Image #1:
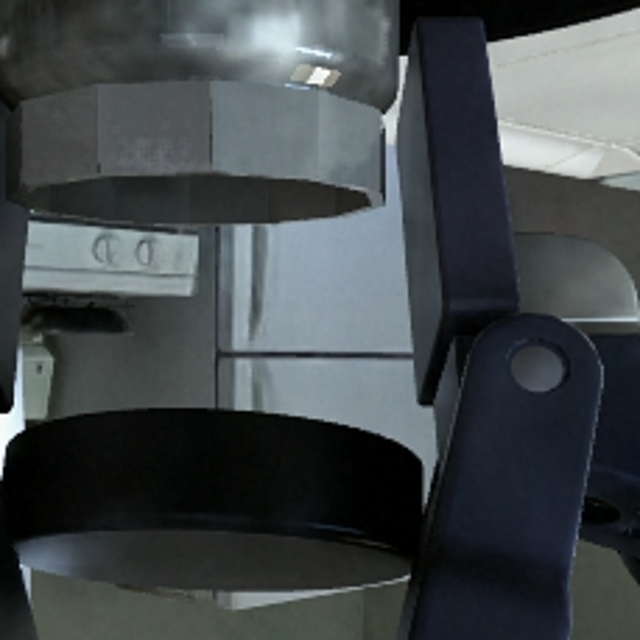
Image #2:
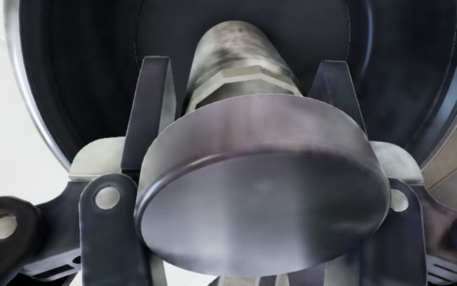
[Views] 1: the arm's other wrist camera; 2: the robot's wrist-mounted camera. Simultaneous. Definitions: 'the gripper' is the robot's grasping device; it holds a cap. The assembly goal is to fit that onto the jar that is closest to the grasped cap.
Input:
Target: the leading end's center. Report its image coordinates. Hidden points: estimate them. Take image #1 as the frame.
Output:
[215, 463]
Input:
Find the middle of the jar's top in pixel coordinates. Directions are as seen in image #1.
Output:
[199, 203]
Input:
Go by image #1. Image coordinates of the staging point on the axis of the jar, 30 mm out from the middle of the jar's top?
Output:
[200, 494]
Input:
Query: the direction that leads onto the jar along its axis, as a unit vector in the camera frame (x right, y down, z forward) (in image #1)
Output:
[0.00, -1.00, -0.04]
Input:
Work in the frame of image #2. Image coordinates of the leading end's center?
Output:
[255, 181]
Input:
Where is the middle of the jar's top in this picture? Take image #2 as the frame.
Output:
[249, 140]
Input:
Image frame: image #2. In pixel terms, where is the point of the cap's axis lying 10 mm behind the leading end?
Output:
[261, 226]
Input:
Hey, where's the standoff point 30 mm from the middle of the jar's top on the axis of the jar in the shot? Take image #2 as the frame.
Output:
[261, 211]
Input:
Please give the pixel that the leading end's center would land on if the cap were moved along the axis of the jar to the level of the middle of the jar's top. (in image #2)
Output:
[245, 122]
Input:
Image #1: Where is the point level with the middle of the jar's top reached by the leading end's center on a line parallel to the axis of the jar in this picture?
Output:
[215, 210]
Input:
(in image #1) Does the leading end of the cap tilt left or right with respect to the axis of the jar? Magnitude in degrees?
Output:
right, 3°
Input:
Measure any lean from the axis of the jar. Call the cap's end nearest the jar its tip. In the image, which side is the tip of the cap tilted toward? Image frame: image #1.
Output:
Right
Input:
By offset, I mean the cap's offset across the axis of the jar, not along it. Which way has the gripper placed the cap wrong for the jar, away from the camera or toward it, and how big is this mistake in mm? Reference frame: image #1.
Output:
Away from the camera, 5.4 mm.
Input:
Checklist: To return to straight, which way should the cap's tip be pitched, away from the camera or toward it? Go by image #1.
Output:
The tip should be pitched 18° toward the camera.
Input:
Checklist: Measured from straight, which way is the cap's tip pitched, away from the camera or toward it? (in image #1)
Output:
The tip is pitched 18° away from the camera.
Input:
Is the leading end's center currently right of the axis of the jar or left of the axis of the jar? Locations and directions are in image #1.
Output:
right
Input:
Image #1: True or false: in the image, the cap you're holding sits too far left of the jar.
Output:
False
